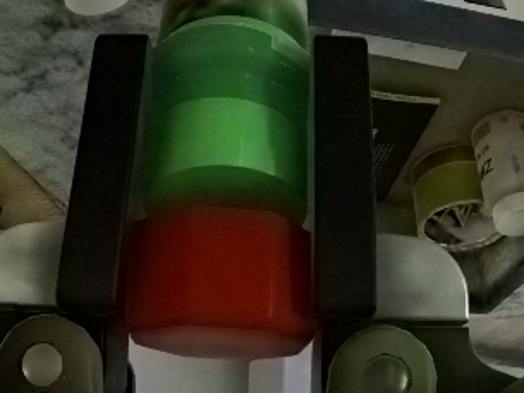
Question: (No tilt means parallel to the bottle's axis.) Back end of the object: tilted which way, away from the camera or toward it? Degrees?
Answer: Away from the camera, 9°
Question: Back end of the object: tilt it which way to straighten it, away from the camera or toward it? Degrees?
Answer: Toward the camera, 9°
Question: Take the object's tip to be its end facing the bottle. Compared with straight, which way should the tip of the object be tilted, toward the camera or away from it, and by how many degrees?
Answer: Away from the camera, 9°
